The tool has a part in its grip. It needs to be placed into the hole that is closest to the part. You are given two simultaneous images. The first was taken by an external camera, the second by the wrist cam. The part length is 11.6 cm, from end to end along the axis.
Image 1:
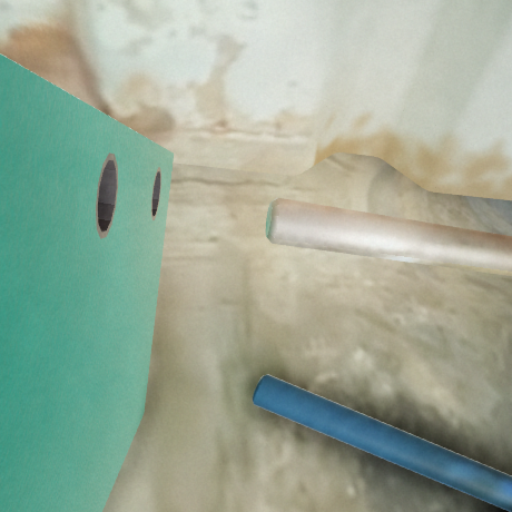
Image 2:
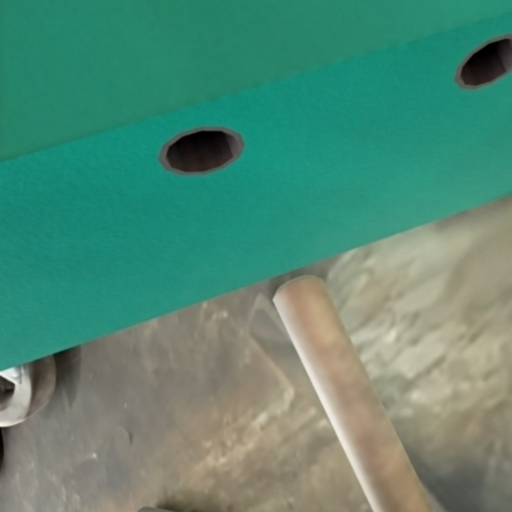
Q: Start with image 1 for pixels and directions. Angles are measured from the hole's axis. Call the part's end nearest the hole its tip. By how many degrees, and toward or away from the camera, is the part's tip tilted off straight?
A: 4 degrees, toward the camera.
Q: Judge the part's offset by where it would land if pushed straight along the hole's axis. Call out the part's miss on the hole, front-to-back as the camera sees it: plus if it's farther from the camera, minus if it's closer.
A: +7 mm
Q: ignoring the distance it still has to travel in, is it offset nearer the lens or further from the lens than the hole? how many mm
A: further from the lens, 7 mm
